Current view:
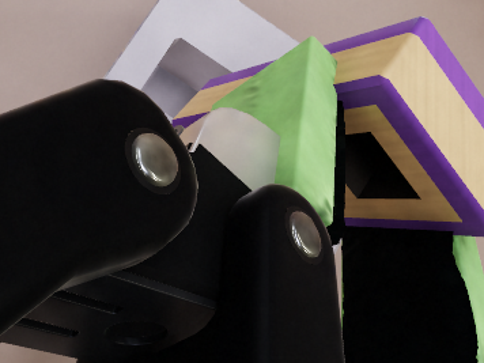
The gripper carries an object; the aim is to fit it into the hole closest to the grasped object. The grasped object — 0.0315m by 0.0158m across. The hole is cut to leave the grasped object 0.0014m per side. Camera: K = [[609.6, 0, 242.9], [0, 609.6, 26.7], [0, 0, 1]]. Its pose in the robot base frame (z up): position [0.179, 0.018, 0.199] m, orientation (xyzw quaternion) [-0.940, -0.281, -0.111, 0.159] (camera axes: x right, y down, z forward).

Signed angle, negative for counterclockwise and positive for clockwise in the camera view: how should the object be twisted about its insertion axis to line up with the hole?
-13°
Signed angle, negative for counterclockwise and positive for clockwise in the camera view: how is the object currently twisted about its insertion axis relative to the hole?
13°
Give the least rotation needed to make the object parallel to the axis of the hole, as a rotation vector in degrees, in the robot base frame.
[9, -14, 0]
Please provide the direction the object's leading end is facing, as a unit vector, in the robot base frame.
[-0.23, -0.16, -0.96]
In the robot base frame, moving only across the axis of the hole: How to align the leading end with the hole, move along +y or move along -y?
+y
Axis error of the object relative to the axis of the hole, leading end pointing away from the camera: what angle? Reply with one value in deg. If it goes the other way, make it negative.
-16
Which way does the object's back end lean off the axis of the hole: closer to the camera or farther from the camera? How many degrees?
16° farther
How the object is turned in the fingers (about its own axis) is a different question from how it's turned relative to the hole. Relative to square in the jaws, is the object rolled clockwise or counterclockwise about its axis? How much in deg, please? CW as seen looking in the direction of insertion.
8° clockwise
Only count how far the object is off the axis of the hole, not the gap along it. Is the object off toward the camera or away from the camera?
toward the camera
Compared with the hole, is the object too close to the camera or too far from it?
Too close
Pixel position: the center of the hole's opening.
(213, 101)
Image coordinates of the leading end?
(231, 150)
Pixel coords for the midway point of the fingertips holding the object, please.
(339, 141)
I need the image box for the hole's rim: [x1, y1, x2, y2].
[137, 35, 284, 168]
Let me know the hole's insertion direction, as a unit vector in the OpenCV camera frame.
[-0.30, 0.24, 0.92]
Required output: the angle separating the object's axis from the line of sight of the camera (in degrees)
33
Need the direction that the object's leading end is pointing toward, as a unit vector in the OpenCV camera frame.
[-0.56, 0.22, 0.80]
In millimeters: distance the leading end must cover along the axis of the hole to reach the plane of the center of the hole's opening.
13.8 mm
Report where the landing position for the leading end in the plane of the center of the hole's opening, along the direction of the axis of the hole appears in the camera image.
(216, 153)
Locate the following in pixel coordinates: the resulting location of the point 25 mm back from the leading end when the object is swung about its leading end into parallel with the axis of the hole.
(267, 144)
